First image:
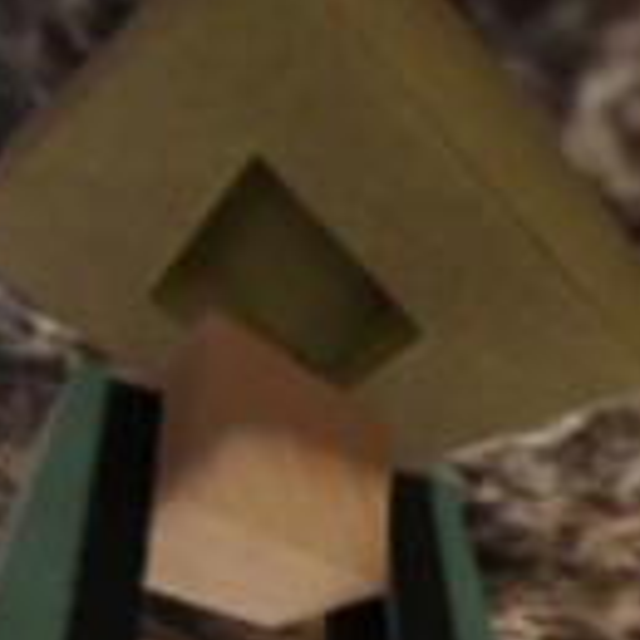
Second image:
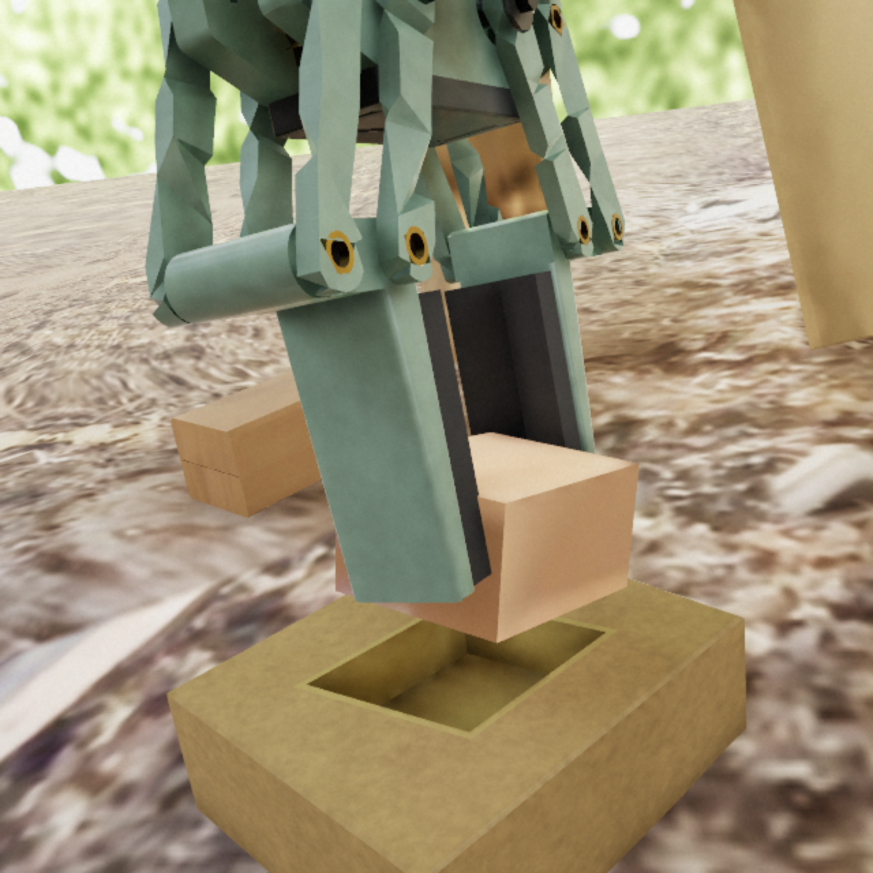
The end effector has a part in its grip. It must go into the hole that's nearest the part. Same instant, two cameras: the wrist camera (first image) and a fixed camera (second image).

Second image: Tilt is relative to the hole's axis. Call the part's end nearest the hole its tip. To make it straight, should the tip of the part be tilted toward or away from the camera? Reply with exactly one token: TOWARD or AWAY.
AWAY
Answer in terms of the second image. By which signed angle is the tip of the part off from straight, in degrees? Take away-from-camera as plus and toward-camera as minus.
-5°
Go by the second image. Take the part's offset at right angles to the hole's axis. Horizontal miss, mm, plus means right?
7.0 mm
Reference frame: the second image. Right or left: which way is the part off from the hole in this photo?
It's off to the right.
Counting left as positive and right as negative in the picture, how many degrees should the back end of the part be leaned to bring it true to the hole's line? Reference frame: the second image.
10°
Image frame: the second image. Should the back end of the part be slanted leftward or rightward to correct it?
It should be slanted leftward.
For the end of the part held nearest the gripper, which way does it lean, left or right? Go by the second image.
right
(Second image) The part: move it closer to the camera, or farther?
Farther
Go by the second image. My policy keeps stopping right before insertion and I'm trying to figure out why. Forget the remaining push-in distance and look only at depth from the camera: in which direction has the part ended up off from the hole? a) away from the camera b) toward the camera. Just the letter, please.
b
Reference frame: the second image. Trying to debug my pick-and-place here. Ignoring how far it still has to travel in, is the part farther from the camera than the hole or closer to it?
Closer
